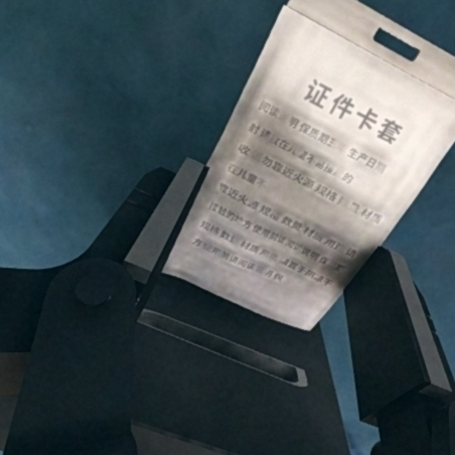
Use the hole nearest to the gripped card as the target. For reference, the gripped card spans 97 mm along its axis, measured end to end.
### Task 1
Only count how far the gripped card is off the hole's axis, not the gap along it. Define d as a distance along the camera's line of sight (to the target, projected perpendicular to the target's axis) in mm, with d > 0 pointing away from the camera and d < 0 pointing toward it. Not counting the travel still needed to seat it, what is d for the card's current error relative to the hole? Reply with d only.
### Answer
5.9
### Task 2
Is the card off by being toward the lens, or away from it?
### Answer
Away from the lens, 5.9 mm.
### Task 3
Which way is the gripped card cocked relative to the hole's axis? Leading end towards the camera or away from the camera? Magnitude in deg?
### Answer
5 degrees away
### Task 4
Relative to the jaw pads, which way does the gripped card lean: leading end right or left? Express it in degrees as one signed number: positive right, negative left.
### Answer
0
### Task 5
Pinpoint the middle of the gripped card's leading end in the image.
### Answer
[236, 302]
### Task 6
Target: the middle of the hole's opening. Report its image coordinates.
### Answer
[217, 345]
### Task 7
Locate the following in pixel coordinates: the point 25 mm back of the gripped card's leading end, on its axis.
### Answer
[270, 247]
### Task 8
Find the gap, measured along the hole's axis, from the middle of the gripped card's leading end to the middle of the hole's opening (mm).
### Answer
12.8
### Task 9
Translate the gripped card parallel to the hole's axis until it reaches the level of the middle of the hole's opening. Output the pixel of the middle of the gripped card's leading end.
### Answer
[220, 330]
